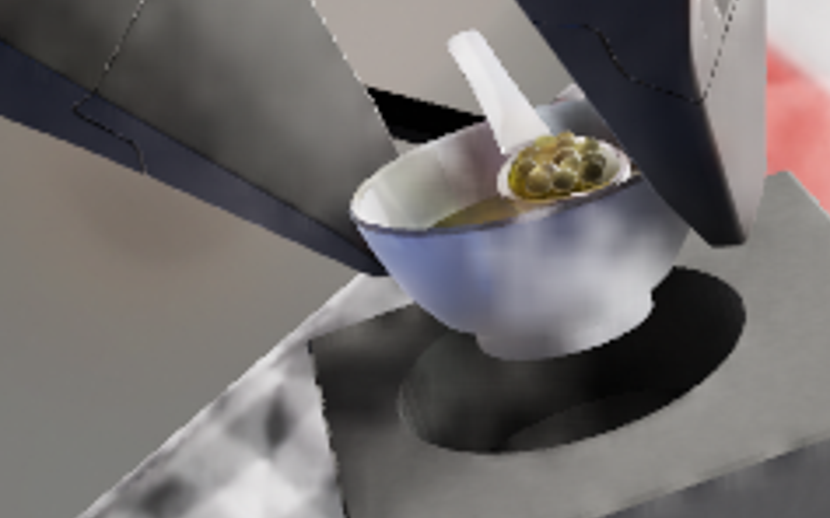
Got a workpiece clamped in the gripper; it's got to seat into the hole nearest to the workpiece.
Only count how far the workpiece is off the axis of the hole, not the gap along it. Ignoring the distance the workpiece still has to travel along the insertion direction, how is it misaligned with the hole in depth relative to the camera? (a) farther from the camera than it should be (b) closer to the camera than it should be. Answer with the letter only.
a

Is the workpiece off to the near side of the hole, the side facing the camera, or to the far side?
far

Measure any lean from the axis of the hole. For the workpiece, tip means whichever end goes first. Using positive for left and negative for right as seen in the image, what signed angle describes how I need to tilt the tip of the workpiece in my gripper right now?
-3°

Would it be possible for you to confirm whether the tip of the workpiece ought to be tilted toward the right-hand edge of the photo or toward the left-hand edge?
It ought to be tilted toward the right-hand edge.

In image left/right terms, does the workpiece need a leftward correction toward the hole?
Yes

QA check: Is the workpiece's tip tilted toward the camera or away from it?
The tip is tilted 5° toward the camera.
